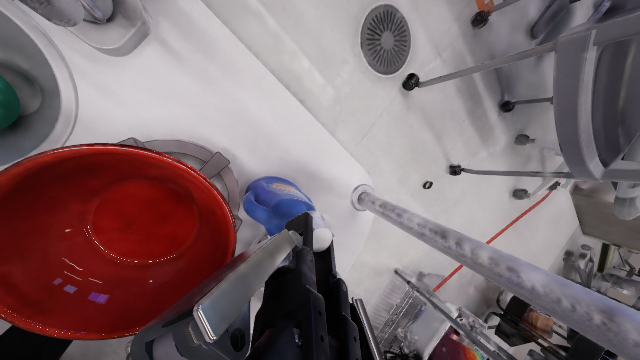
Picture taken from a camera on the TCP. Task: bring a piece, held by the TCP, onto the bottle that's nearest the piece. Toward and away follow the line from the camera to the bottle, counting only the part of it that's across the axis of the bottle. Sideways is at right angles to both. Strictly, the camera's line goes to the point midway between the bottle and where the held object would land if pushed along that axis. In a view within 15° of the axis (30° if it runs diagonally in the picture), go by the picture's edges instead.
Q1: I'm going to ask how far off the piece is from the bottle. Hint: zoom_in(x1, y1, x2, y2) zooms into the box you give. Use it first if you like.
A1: zoom_in(240, 160, 340, 260)
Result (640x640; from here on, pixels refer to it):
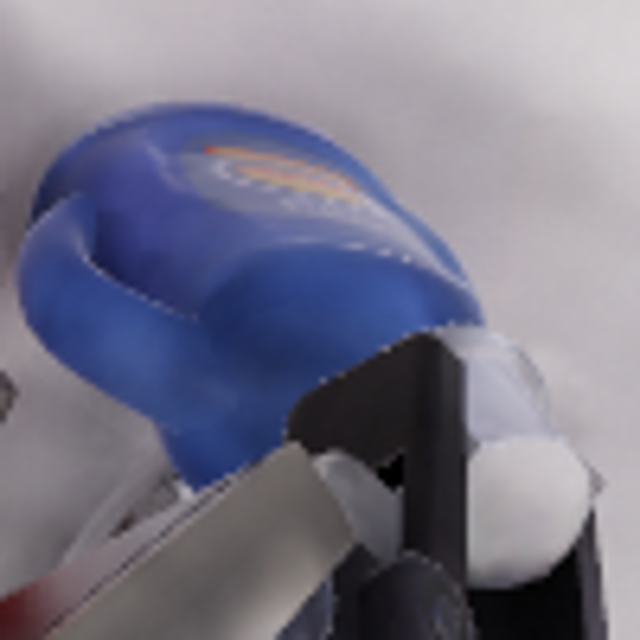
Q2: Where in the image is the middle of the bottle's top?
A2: (358, 434)
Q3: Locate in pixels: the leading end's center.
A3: (443, 418)
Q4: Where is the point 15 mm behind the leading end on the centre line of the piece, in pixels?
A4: (486, 476)
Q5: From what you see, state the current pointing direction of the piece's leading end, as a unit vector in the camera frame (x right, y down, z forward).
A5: [-0.38, -0.25, 0.89]
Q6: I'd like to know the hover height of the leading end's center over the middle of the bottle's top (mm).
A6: 14.4
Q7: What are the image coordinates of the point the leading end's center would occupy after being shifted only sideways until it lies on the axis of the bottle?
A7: (389, 483)
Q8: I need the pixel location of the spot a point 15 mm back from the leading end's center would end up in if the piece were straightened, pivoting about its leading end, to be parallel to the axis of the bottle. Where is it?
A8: (486, 472)
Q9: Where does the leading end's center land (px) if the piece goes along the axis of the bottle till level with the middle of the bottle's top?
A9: (408, 374)
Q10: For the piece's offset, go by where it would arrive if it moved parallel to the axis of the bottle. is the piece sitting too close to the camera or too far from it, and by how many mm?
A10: too close to the camera, 2.8 mm
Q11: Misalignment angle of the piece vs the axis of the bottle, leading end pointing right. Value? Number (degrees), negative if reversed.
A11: 1
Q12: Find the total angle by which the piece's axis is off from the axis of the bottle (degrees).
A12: 2
